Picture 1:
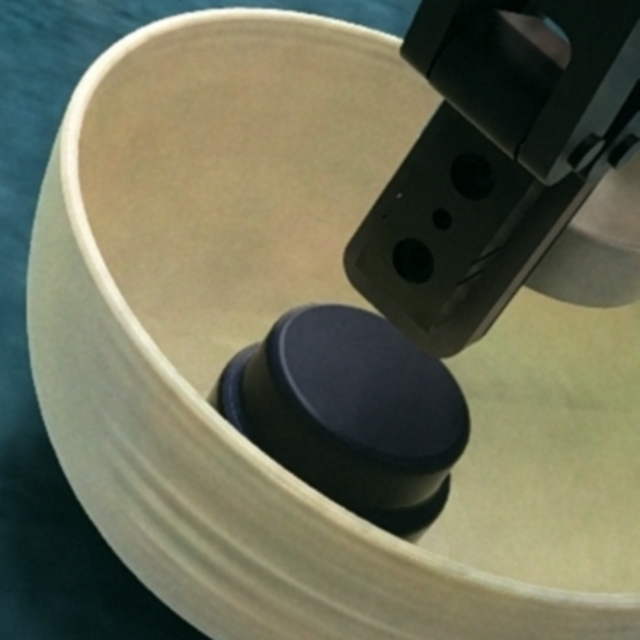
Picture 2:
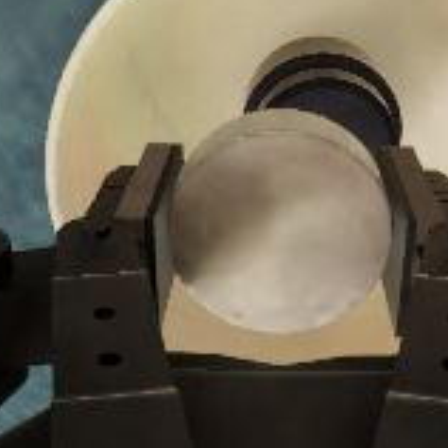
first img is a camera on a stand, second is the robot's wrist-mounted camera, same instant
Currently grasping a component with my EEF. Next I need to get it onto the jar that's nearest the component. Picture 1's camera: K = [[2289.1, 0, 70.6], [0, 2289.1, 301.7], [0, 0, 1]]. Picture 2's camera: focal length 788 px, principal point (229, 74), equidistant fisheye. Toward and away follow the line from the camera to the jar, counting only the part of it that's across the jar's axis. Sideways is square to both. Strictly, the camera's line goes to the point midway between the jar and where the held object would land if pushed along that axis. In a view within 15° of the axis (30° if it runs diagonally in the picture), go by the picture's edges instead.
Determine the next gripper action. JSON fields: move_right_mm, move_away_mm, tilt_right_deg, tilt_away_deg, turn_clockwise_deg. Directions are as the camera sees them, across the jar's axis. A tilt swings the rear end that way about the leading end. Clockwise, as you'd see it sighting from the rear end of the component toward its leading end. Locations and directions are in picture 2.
{"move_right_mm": 10.3, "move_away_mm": 3.5, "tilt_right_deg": 0, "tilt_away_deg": 1, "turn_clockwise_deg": 0}
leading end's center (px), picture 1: (535, 209)
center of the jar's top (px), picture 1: (374, 379)
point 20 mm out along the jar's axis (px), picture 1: (438, 287)
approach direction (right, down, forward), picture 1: [-0.38, 0.69, 0.62]
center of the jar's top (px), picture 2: (325, 152)
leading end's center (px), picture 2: (279, 209)
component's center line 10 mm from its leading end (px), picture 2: (279, 233)
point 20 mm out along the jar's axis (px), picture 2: (330, 189)
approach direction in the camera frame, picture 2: [0.05, -0.29, 0.96]
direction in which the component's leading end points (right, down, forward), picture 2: [0.06, -0.27, 0.96]
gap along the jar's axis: 34.2 mm
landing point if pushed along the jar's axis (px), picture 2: (279, 142)
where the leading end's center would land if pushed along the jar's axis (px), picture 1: (422, 366)
